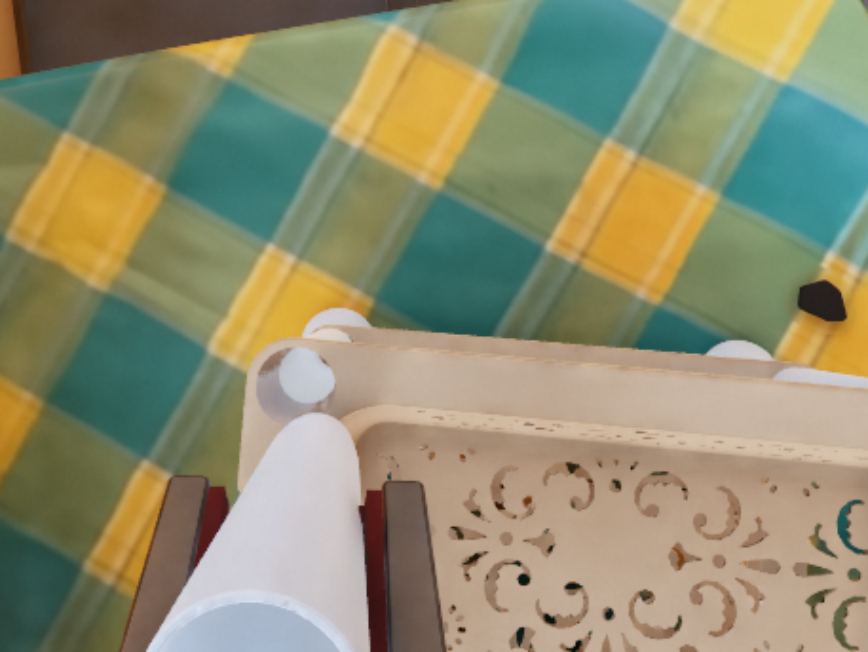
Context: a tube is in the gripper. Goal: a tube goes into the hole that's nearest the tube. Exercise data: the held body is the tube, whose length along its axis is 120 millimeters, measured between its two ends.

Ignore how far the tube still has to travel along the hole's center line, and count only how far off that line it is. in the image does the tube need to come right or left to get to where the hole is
left

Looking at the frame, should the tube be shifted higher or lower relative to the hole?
Higher

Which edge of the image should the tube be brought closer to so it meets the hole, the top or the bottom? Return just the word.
top
